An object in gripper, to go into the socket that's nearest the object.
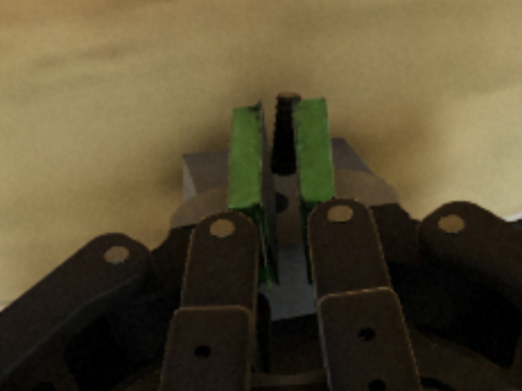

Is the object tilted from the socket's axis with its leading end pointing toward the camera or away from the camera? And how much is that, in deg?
Toward, 7°

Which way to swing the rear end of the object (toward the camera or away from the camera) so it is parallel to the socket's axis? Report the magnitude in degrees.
Toward, 7°

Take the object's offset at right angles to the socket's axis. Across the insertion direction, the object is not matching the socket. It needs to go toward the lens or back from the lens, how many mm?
Back from the lens, 7 mm.

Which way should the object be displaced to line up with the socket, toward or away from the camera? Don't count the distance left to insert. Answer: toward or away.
away

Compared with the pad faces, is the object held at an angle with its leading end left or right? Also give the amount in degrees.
Left, 10°

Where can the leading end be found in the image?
(282, 171)

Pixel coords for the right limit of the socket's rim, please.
(289, 203)

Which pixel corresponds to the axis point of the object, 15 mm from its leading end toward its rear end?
(287, 112)

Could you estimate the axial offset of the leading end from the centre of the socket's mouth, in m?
0.014 m

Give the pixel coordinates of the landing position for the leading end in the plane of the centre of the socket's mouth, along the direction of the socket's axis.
(280, 218)
